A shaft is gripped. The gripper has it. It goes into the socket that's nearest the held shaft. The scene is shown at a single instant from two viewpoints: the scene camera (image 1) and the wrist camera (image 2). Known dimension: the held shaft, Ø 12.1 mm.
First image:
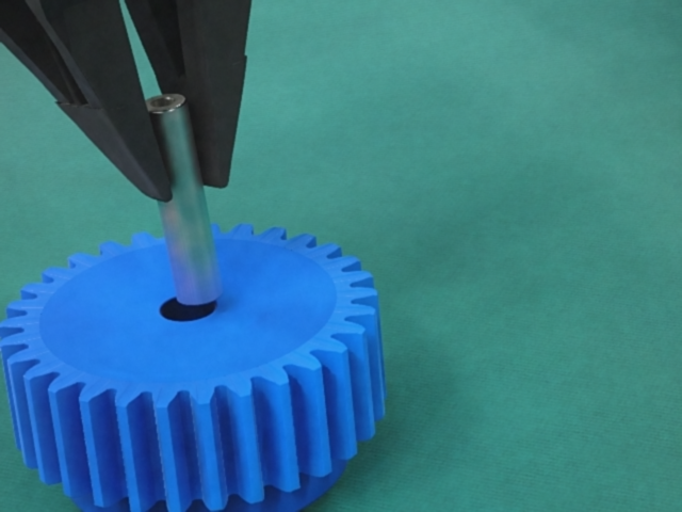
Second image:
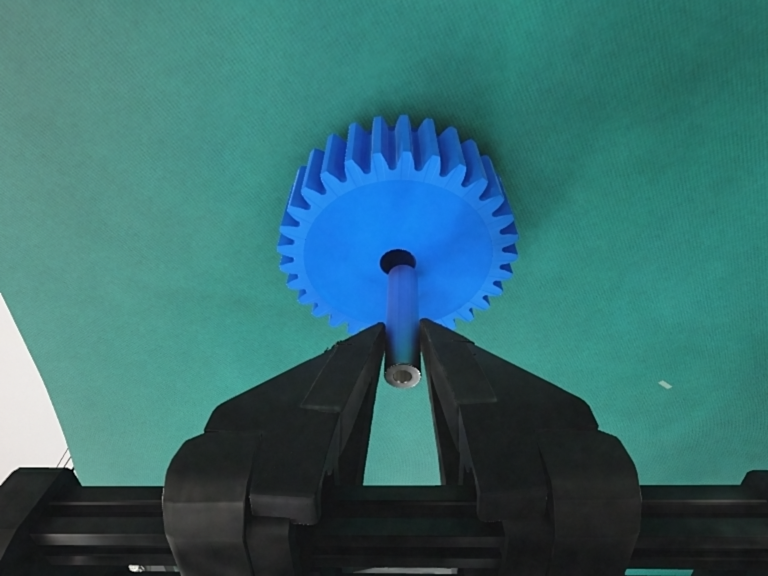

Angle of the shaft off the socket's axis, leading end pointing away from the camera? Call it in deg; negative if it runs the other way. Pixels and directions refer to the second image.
5
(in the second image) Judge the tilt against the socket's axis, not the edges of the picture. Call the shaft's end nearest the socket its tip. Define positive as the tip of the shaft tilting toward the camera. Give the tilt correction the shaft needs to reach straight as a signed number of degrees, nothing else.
5
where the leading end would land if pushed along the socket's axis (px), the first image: (202, 309)
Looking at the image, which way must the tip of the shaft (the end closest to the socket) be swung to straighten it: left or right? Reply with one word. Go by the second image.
left
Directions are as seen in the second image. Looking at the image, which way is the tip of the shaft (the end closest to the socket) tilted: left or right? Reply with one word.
right
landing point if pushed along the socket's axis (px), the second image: (402, 269)
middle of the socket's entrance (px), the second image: (397, 263)
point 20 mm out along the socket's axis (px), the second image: (398, 297)
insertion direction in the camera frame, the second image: [0.00, -0.68, 0.74]
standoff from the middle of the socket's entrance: 4.0 mm
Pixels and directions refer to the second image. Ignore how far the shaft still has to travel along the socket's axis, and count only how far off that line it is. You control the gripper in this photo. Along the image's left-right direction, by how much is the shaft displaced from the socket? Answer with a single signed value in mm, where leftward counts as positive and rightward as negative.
-1.9 mm
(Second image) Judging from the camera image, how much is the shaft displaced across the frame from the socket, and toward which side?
1.9 mm toward the right
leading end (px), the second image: (402, 276)
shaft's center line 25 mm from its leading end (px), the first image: (182, 206)
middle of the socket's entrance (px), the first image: (188, 307)
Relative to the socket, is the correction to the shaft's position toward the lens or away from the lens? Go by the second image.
Toward the lens
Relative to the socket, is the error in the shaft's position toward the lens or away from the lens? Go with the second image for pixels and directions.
Away from the lens
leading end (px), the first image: (200, 295)
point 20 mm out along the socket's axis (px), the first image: (179, 237)
